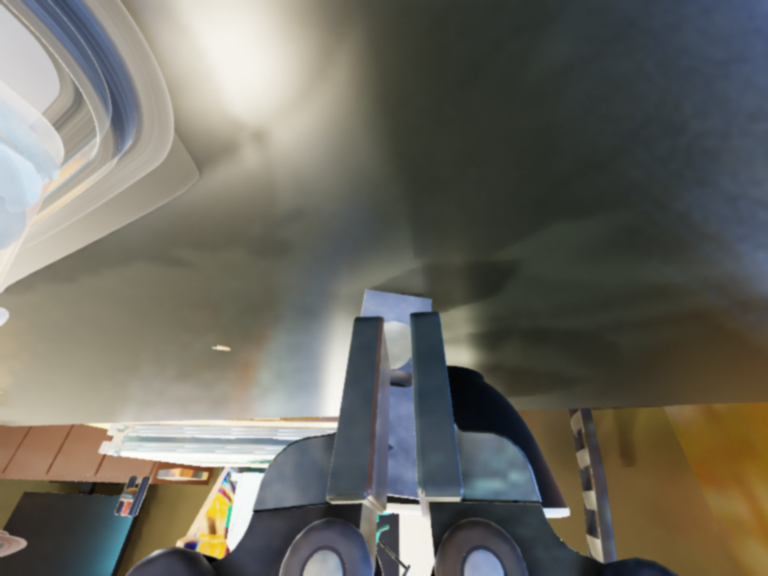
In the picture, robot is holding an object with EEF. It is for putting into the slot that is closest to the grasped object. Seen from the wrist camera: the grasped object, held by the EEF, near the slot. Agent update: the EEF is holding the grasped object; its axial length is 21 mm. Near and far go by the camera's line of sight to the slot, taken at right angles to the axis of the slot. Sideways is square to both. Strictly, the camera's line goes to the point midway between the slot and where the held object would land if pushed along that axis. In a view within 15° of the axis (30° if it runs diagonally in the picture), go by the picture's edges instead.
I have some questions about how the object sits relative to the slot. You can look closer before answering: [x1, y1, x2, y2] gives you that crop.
[320, 310, 430, 420]
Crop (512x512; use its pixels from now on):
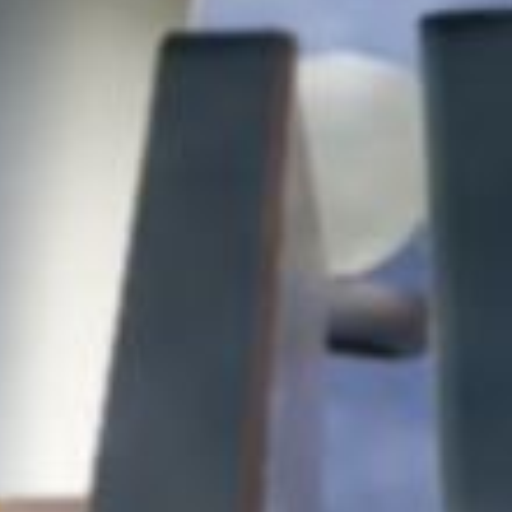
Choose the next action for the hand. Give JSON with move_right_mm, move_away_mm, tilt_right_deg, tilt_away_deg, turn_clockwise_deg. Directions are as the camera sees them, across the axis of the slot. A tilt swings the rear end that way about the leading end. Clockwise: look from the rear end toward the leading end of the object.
{"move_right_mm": 1.5, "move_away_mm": 0.3, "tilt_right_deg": 7, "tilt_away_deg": -9, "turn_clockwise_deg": 0}
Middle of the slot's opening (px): x=335, y=314
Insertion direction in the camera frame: [-0.10, 0.55, 0.83]
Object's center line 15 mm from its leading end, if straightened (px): x=357, y=173
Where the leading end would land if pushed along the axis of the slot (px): x=311, y=310
